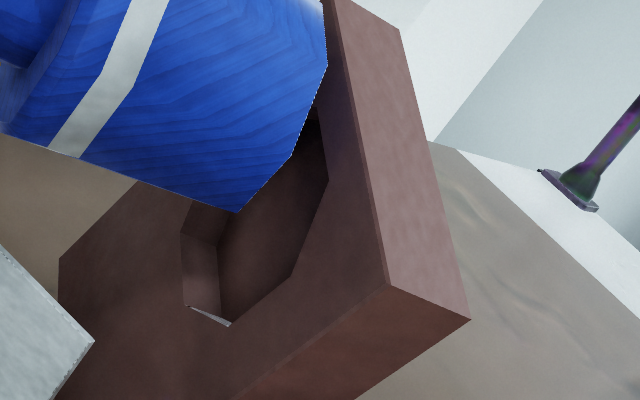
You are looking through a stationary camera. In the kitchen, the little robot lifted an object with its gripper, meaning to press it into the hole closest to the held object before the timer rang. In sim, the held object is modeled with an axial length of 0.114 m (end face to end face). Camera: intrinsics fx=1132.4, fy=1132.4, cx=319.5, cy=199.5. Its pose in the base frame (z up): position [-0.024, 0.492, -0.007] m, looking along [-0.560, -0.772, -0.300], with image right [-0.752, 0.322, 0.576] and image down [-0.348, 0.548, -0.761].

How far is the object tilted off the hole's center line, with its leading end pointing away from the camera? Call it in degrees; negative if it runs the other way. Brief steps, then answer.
If it were straight, the object would be seen about 61° from end-on
It's seen about 68° from end-on
Its tail end leans 68 - 61 = 7° farther from the camera, so its leading end points closer to the camera
=> -7
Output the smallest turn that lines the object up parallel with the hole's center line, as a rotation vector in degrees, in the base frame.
[0, -3, 6]
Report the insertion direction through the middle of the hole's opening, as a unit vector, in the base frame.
[-1.00, 0.00, 0.00]
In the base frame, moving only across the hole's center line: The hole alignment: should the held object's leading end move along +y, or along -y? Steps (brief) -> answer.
Move down in the image ≈ 26.5 mm, along [0.00, 0.35, -0.94]
Move farther from the camera ≈ 1.1 mm, along [0.00, -0.94, -0.35]
y: 26.5 × 0.35 + 1.1 × -0.94 = 8.2 mm
=> +y
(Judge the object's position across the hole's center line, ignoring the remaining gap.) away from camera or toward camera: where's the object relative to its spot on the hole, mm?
toward camera, 1.1 mm
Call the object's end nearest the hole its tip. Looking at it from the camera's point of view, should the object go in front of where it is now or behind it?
behind
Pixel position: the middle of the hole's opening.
(248, 208)
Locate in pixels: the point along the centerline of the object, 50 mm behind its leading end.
(93, 25)
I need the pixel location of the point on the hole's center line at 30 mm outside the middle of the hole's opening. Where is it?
(157, 168)
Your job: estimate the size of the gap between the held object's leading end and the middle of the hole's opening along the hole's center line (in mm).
10.4 mm
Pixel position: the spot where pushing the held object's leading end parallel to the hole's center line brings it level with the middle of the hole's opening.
(291, 121)
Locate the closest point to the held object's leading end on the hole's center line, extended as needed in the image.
(218, 195)
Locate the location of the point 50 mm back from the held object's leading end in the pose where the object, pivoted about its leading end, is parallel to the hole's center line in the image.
(101, 25)
